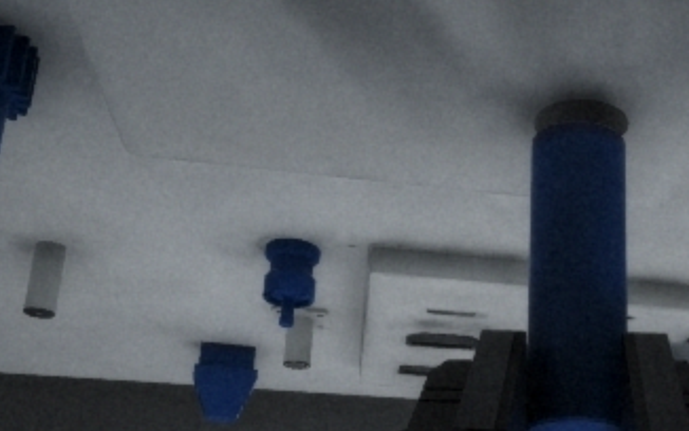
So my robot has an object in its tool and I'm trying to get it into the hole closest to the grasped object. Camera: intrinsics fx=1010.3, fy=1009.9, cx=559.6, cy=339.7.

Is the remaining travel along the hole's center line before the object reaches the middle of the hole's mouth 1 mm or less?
No
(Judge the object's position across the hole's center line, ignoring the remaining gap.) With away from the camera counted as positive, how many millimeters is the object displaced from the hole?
-5.8 mm
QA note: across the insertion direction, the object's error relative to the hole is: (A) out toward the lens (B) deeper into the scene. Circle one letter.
A
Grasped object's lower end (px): (578, 143)
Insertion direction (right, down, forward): [0.01, -0.95, 0.30]
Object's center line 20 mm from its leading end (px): (577, 251)
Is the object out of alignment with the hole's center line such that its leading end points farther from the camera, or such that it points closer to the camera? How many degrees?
0°
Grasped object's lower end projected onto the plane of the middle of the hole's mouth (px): (578, 107)
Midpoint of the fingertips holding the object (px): (572, 407)
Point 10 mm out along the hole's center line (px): (580, 175)
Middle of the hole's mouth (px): (581, 125)
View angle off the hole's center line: 60°
